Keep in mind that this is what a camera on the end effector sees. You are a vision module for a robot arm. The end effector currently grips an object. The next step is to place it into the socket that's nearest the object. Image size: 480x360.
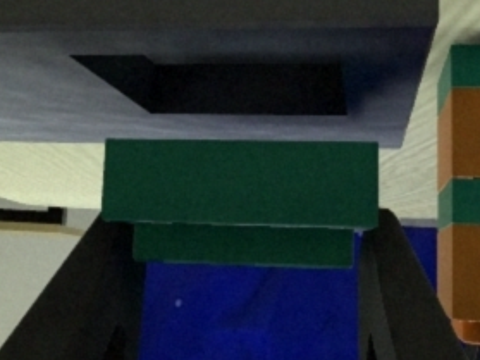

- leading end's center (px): [254, 157]
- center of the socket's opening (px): [226, 89]
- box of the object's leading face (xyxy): [104, 138, 379, 171]
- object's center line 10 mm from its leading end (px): [251, 230]
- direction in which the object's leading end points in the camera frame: [0.03, -0.99, 0.15]
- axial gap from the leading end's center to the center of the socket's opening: 9.2 mm
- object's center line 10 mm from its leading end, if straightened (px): [250, 230]
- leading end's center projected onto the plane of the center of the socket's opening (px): [257, 91]
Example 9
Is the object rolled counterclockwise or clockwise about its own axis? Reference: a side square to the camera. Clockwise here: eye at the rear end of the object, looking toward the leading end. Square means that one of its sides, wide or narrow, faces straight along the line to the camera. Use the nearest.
counterclockwise
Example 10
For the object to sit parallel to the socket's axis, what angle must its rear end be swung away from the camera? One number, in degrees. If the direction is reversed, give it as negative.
-2
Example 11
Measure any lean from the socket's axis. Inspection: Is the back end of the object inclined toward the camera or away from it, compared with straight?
The back end is inclined 2° away from the camera.
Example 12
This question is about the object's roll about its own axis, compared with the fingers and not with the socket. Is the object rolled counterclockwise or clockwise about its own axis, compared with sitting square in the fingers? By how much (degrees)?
counterclockwise, 4 degrees
